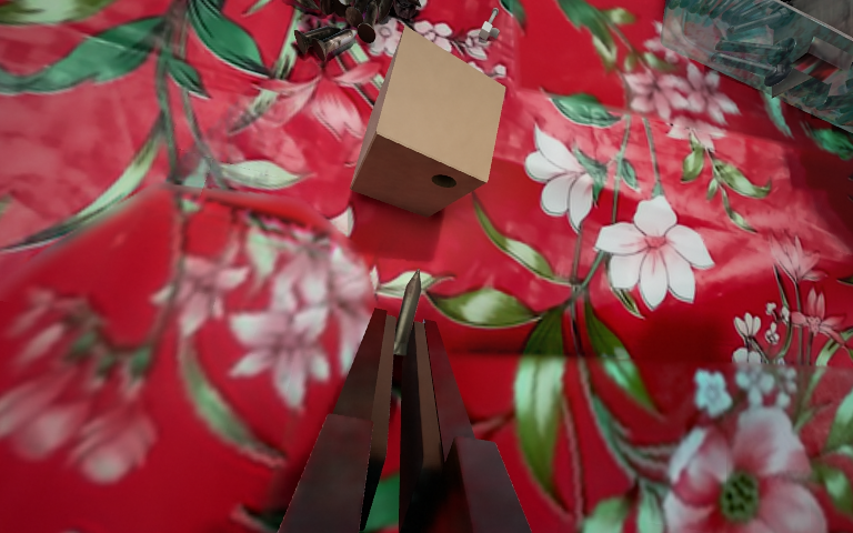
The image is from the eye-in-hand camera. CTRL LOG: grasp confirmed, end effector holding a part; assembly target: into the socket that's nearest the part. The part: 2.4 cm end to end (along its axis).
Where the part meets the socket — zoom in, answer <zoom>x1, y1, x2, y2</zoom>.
<zoom>300, 130, 560, 390</zoom>
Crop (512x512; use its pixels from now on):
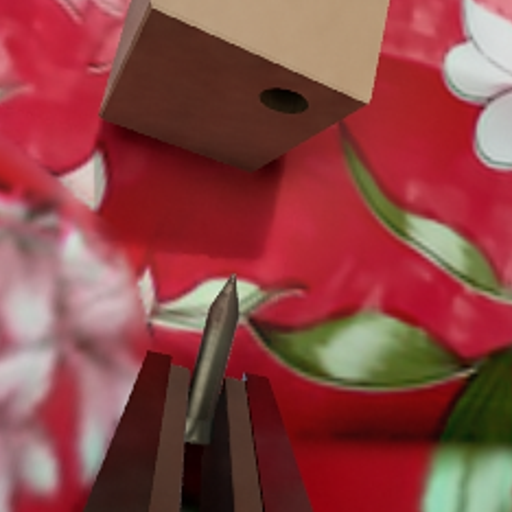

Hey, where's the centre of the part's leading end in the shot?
(234, 274)

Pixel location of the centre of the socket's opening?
(283, 101)

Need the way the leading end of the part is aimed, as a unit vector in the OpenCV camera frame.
[0.25, -0.97, -0.05]

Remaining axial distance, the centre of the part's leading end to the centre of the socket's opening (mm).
28 mm

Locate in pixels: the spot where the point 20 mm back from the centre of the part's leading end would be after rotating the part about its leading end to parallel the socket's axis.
(202, 413)

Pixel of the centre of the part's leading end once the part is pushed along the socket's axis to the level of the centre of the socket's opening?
(272, 100)

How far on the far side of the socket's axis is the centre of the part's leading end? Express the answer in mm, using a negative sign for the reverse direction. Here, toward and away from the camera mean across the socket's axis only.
0

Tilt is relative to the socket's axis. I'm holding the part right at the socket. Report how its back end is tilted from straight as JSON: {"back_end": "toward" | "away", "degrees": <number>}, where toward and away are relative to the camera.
{"back_end": "away", "degrees": 13}

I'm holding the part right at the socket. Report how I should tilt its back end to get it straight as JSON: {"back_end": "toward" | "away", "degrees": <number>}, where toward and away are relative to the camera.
{"back_end": "toward", "degrees": 13}

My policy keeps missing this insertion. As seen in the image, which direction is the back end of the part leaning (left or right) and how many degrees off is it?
Left, 2 degrees

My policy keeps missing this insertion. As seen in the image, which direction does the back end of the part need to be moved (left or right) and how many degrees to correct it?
Right, 2 degrees

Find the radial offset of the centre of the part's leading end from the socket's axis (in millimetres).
2 mm
